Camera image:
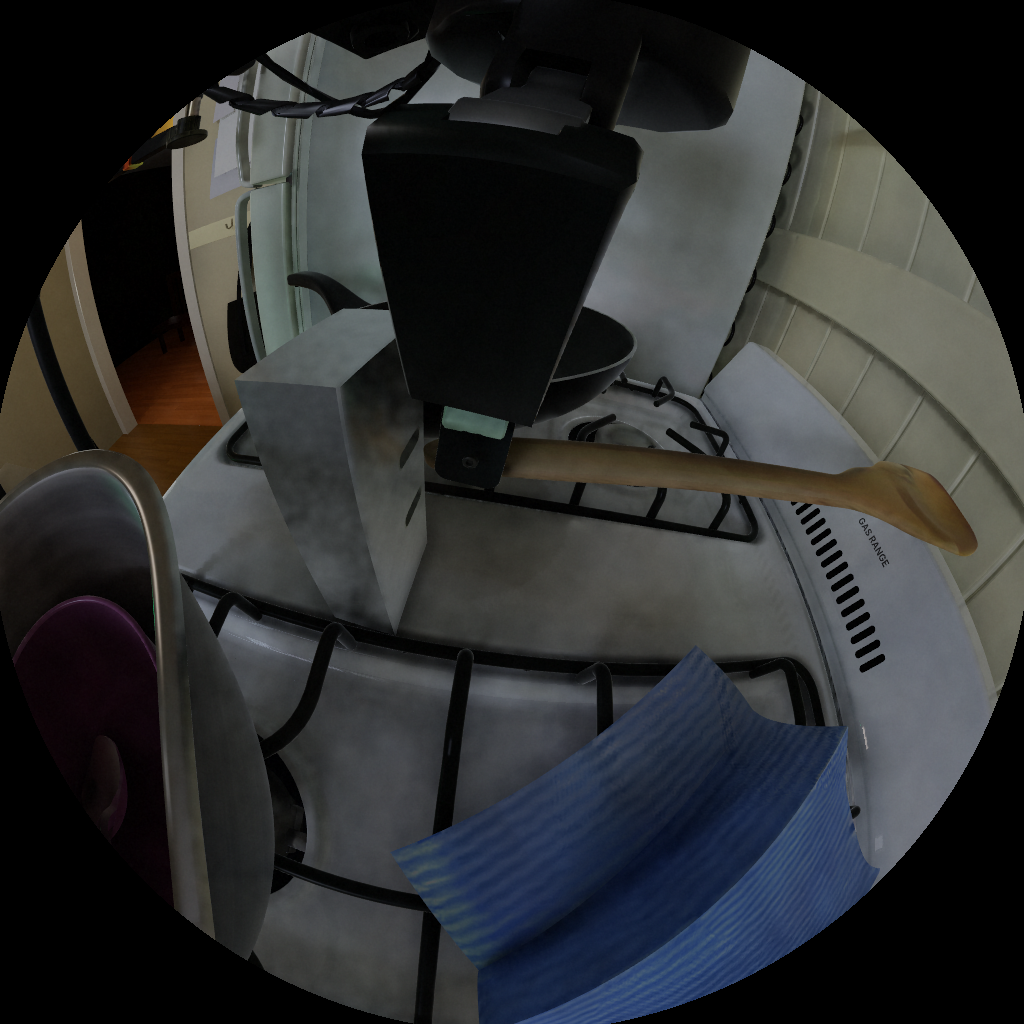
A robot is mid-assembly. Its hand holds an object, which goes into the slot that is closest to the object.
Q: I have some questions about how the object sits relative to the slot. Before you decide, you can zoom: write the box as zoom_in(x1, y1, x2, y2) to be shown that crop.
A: zoom_in(360, 350, 630, 620)
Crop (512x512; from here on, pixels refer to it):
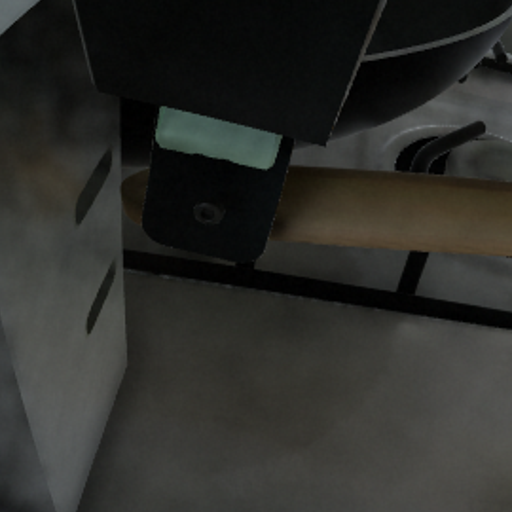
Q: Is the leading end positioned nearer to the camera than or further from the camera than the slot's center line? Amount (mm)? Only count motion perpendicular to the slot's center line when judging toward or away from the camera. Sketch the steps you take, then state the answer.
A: Leading end at (124, 194), slot at (94, 184)
Gap along the axis ≈ 6.1 mm
Pushed straight in, it lands at (96, 189)
Its miss has a component of 2.3 px further from the camera
Scale that way ≈ 1.43 px/mm
Offset = 2.3 / 1.43 = 1.6 mm
So: 1.6 mm further
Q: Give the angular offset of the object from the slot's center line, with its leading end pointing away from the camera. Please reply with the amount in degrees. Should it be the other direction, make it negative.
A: 7
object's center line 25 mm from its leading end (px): (245, 198)
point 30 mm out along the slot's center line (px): (240, 212)
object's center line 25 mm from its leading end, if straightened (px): (245, 217)
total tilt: 11 deg
